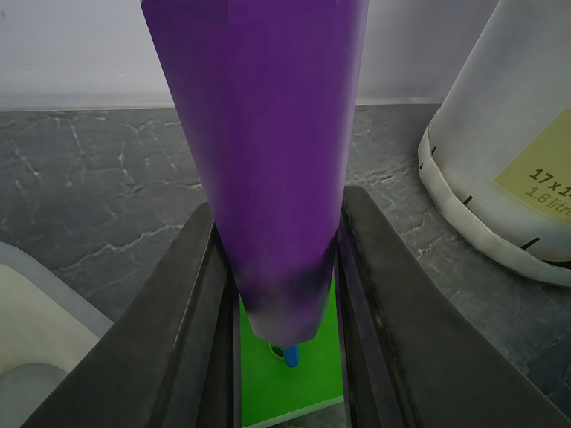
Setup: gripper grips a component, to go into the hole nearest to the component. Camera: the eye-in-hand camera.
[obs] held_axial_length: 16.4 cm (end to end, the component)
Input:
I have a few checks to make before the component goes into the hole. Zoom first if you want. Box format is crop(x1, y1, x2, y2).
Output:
crop(240, 318, 350, 428)
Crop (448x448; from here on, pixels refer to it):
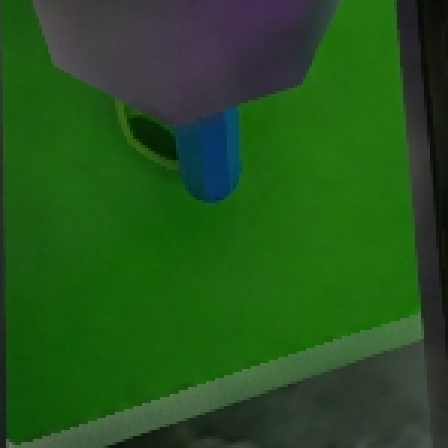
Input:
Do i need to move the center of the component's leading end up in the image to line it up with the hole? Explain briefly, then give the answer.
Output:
Lower end at (211, 178), hole at (177, 102)
Gap along the axis ≈ 1.7 mm
Pushed straight in, it lands at (206, 183)
Its miss has a component of 79.0 px down in the image
Scale that way ≈ 11.89 px/mm
Offset = 79.0 / 11.89 = 6.6 mm
So: Yes
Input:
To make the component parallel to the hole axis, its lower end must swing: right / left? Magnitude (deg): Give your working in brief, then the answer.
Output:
Lower end at (211, 178)
30 mm back along its center line: (198, 60)
If it were straight, that would be at (304, 65)
The difference has a component of 102.7 px left
At about 14.22 px/mm, that's 102.7 / 14.22 = 7.2 mm
Its tail end leans asin(7.2 / 30) = 14° that way, so its lower end points right
So: Left, 14 degrees
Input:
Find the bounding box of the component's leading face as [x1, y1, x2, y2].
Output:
[184, 150, 237, 206]
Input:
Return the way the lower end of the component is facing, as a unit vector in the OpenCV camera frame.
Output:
[0.04, 0.60, 0.80]
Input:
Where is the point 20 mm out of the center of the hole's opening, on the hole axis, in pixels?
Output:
(227, 25)
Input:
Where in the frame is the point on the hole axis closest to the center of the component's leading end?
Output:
(181, 96)
